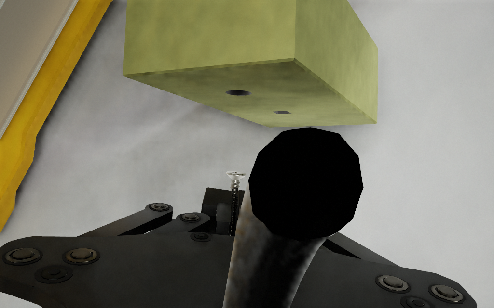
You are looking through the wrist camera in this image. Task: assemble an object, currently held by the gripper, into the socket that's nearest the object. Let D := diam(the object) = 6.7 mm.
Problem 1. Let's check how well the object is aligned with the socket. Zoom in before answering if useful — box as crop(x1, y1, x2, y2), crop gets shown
crop(150, 60, 340, 250)
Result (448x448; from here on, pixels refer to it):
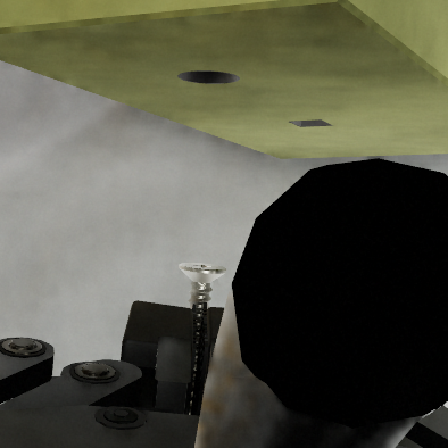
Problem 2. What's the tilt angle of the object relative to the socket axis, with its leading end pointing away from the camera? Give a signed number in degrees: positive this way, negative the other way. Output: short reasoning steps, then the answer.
If it were straight, the object would be seen about 88° from end-on
It's seen about 97° from end-on
Its rear end leans 97 - 88 = 9° away from the camera, so its leading end points towards the camera
Final answer: -9
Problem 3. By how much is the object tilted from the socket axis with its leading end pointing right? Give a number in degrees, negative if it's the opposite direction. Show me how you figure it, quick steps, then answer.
Leading end at x=202, y=266
10 mm back along its center line: x=195, y=336
If it were straight, that would be at x=200, y=338
The difference has a component of 4.7 px left
At about 7.21 px/mm, that's 4.7 / 7.21 = 0.7 mm
Its rear end leans asin(0.7 / 10) = 4° that way, so its leading end points right
Final answer: 4
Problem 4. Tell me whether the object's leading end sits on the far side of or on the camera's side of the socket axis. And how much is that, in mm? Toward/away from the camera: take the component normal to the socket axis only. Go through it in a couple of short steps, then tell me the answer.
Leading end at x=202, y=266, socket at x=208, y=77
Gap along the axis ≈ 26.1 mm
Pushed straight in, it lands at x=209, y=80
Its miss has a component of 3.2 px away from the camera
Scale that way ≈ 1.48 px/mm
Offset = 3.2 / 1.48 = 2.2 mm
Final answer: Far side, 2.2 mm
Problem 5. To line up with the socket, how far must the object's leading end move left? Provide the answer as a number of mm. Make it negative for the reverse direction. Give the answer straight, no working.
0.1
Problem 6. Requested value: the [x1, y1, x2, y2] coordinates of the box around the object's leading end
[178, 262, 227, 270]
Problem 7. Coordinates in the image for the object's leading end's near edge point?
x=202, y=269
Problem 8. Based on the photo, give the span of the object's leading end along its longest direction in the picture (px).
48 px
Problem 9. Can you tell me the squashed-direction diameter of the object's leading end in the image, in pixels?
6 px
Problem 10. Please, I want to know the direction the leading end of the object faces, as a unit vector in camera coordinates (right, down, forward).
[0.10, -0.99, -0.09]
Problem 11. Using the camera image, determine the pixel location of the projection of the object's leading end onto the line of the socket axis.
x=202, y=265
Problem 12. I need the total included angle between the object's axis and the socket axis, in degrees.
10 deg
